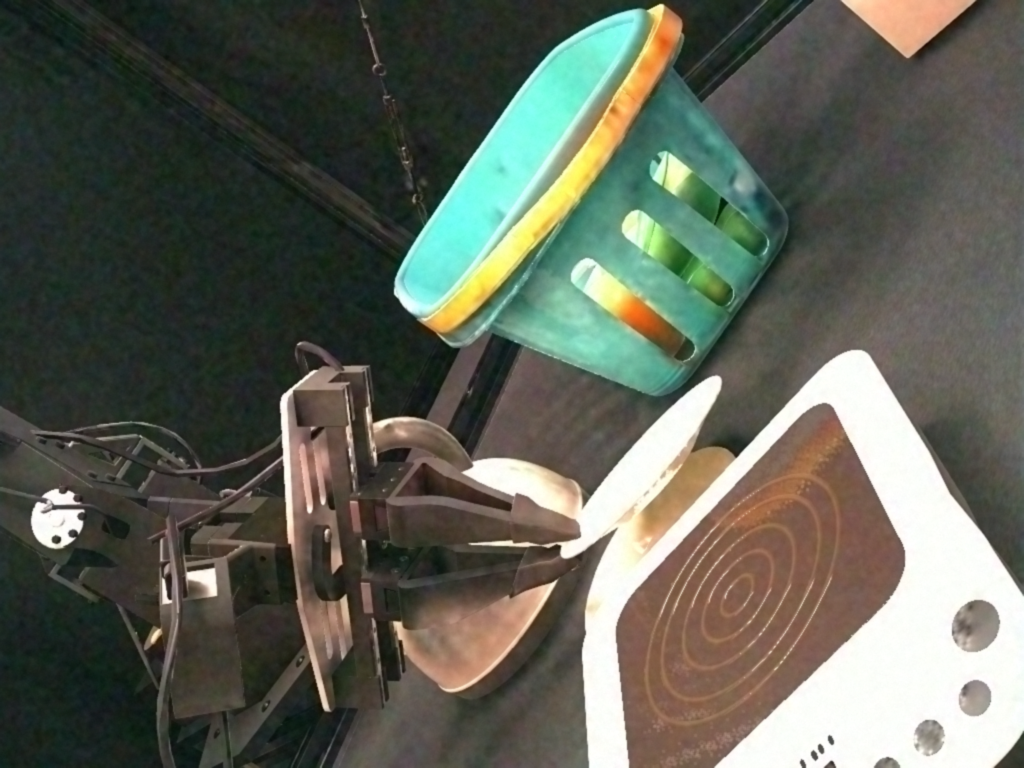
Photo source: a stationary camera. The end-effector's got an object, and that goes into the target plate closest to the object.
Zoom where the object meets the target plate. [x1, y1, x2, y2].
[510, 330, 930, 750]
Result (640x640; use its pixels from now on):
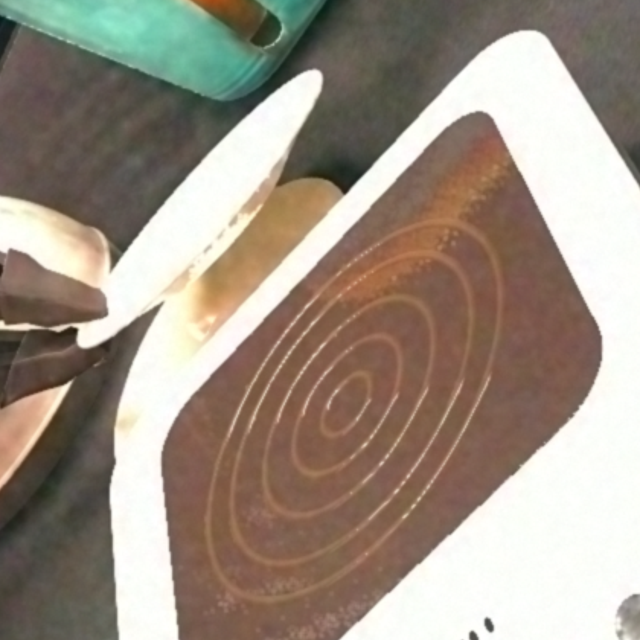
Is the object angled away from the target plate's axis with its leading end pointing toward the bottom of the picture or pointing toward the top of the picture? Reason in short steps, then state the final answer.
Leading end at [222, 228]
10 mm back along its center line: [194, 204]
If it were straight, that would be at [193, 209]
The difference has a component of 4.3 px toward the top of the picture
At about 3.71 px/mm, that's 4.3 / 3.71 = 1.2 mm
Its back end leans asin(1.2 / 10) = 7° that way, so its leading end points toward the bottom of the picture
Final answer: Down
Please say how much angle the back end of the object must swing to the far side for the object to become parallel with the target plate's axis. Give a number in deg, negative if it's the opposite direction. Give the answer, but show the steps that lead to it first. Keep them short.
If it were straight, the object would be seen about 68° from end-on
It's seen about 80° from end-on
Its back end leans 80 - 68 = 12° to the far side, so its leading end points to the near side
Final answer: -12
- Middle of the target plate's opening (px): [225, 329]
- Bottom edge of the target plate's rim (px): [130, 470]
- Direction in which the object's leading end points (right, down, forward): [0.75, 0.66, 0.04]
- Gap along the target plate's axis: 16.6 mm
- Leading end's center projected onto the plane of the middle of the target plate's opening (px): [269, 261]
